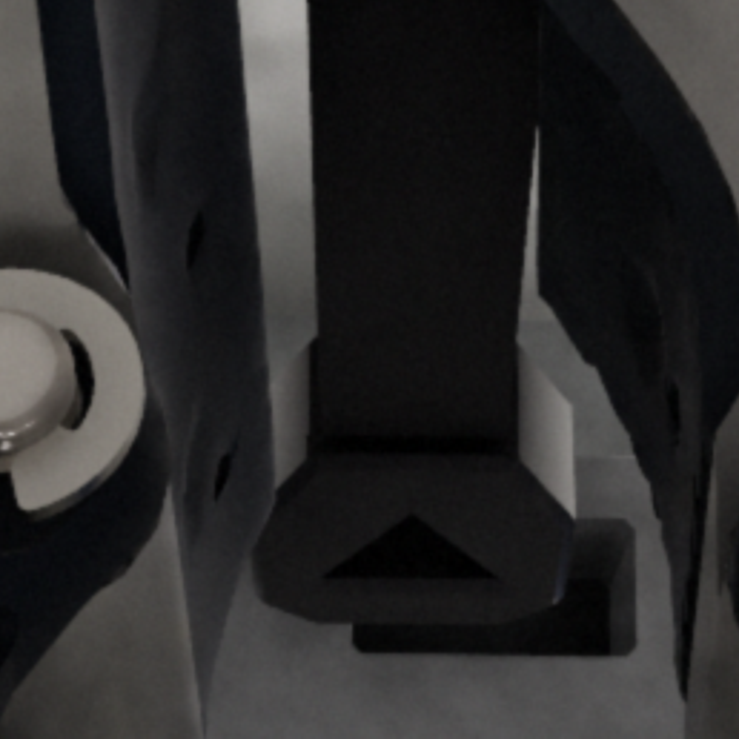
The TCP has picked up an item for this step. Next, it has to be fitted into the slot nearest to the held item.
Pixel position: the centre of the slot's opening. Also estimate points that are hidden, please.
(493, 584)

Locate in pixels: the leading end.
(408, 562)

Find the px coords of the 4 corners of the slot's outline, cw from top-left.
(353, 513), (634, 518), (637, 657), (349, 652)

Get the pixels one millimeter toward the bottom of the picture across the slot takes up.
12.4

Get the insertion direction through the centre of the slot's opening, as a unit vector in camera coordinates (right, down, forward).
[-0.03, 0.43, 0.90]

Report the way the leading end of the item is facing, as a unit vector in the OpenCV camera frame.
[-0.03, 0.60, 0.80]

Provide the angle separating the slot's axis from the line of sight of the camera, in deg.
12°

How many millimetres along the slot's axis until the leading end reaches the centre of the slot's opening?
Can't tell exactly from nearly end-on: probably 13 to 36 mm. A look from the side would help.

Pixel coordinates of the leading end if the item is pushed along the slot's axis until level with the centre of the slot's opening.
(403, 620)

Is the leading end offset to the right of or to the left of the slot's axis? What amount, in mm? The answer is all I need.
left, 7 mm

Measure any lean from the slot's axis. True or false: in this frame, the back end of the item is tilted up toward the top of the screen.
True

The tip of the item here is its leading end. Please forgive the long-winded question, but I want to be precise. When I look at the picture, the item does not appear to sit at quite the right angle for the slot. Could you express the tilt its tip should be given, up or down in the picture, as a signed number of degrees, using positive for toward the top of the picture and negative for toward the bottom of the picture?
+11°

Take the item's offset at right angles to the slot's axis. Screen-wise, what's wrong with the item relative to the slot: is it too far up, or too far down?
It's too far down on the screen.

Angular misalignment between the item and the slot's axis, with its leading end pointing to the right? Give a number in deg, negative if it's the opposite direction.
0

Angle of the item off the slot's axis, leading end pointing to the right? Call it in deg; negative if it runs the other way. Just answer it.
0
